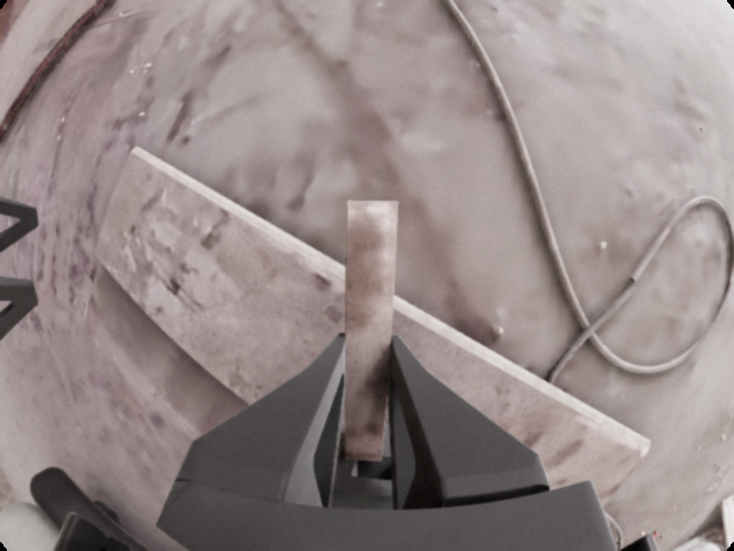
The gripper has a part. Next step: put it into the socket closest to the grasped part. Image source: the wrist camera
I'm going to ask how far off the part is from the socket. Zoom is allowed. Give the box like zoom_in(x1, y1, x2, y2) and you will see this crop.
zoom_in(250, 310, 440, 500)
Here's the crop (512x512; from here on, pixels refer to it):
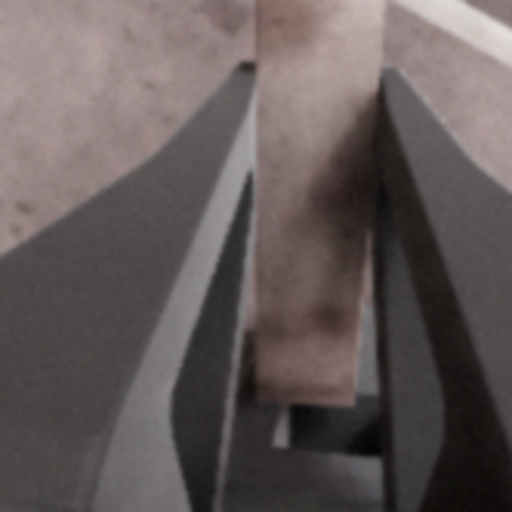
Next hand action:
Swing the part's rear end 9.3 degrees away from the camera, pivoting on its leading end. Turn it 5.9 degrees clockwise, as seen from its rear end. Move the part 4.9 mm right and 10.0 mm toward the camera. Then slide it straight in.
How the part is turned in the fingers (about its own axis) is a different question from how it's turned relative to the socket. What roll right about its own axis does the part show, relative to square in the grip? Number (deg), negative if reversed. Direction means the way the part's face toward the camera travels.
-1.8
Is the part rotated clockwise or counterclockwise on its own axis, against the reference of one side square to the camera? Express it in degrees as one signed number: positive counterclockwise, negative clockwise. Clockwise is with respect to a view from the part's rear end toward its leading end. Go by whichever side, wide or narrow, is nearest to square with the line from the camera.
-1.7
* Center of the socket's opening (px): (334, 420)
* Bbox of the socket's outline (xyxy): [271, 385, 392, 458]
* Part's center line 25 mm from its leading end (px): (311, 262)
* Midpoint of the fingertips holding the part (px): (318, 98)
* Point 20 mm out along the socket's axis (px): (341, 320)
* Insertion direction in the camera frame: [-0.04, 1.00, 0.07]
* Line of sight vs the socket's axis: 51.2 degrees
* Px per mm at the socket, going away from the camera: 3.7
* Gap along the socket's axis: 2.3 mm
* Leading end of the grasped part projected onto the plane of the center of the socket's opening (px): (307, 384)
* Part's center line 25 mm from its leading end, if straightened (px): (313, 248)
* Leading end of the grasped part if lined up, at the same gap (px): (335, 410)
